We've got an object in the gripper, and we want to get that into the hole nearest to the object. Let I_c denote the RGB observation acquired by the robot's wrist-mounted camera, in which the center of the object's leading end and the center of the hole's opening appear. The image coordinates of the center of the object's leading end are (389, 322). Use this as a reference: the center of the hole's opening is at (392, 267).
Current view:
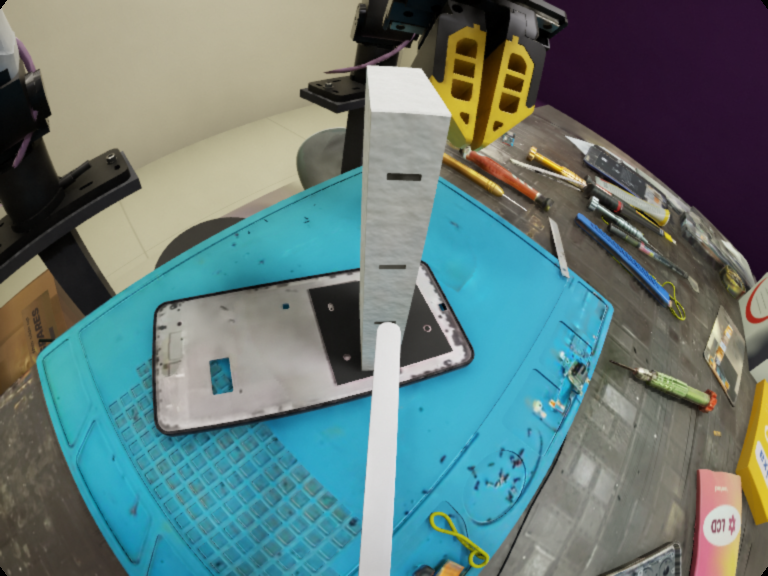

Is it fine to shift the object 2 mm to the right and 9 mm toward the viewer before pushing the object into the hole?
Not yet. Swing the object's back end 7° to the right, pivoting on its leading end. Then make that move, and slide it straight in.

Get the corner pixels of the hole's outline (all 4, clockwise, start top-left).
(379, 264), (406, 264), (405, 269), (378, 269)

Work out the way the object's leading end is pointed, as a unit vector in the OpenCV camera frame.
[0.05, -0.81, 0.58]

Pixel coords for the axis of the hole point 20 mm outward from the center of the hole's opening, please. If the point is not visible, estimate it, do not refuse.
(398, 326)

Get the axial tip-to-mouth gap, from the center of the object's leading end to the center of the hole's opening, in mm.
13 mm

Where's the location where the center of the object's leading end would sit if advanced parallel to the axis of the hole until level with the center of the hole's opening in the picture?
(386, 286)
